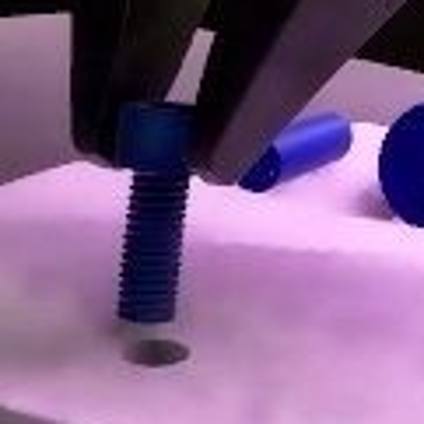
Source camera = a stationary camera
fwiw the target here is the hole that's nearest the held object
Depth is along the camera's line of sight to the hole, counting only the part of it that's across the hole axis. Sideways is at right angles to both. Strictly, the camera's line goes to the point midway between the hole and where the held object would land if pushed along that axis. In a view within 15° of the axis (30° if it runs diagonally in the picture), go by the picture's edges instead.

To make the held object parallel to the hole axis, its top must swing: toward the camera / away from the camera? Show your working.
If it were straight, the held object would be seen about 69° from end-on
It's seen about 73° from end-on
Its top leans 73 - 69 = 4° away from the camera, so its lower end points toward the camera
Final answer: Toward
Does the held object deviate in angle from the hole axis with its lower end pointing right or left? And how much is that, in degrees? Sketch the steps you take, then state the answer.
Lower end at (146, 316)
20 mm back along its center line: (162, 169)
If it were straight, that would be at (156, 171)
The difference has a component of 6.3 px right
At about 7.69 px/mm, that's 6.3 / 7.69 = 0.8 mm
Its top leans asin(0.8 / 20) = 2° that way, so its lower end points left
Final answer: 2° left
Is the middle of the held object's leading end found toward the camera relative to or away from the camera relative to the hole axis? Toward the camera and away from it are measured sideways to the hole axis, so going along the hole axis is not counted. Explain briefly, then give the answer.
Lower end at (146, 316), hole at (154, 351)
Gap along the axis ≈ 1.6 mm
Pushed straight in, it lands at (145, 327)
Its miss has a component of 23.9 px away from the camera
Scale that way ≈ 2.81 px/mm
Offset = 23.9 / 2.81 = 8.5 mm
Final answer: Away
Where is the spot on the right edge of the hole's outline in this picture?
(189, 352)
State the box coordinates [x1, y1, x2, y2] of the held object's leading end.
[116, 307, 176, 325]
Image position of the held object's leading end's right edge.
(176, 318)
